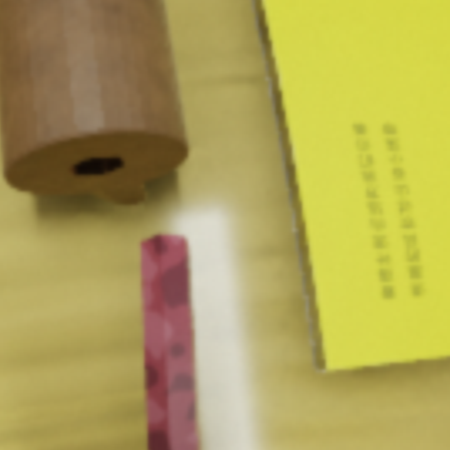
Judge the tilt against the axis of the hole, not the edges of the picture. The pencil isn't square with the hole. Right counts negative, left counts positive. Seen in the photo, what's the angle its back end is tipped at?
5.8°
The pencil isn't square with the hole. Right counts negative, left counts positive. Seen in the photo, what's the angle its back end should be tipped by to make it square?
-5.8°
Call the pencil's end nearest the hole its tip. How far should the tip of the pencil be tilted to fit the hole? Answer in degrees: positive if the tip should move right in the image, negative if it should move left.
-5.8°
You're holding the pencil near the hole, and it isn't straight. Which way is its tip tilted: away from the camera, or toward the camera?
away
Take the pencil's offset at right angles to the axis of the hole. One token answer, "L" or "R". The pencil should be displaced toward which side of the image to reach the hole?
L
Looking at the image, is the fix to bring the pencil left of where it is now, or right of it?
The fix is to bring it left.
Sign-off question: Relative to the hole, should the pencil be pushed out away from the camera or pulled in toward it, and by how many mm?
Out away from the camera, 16.5 mm
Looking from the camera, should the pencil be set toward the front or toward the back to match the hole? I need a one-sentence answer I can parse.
It should be set toward the back.
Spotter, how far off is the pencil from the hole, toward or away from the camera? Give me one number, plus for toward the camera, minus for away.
+16.5 mm
